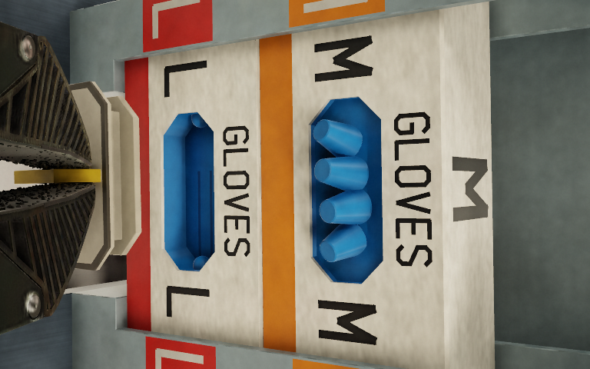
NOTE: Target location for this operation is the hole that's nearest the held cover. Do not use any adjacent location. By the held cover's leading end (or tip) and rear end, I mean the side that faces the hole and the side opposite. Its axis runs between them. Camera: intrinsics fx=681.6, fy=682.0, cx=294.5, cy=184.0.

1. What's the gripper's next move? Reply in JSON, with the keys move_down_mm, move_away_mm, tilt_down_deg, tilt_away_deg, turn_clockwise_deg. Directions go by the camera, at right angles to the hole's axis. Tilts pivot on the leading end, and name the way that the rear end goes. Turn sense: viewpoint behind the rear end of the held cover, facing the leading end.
{"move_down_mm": 5.4, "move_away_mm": 1.9, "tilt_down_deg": -1, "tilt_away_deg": -3, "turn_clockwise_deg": 0}
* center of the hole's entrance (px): [187, 191]
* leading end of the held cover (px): [114, 175]
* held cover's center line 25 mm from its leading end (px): [45, 176]
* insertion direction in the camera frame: [0.55, 0.00, 0.83]
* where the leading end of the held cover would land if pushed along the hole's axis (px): [190, 176]
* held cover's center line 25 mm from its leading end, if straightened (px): [48, 175]
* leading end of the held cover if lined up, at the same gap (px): [110, 192]
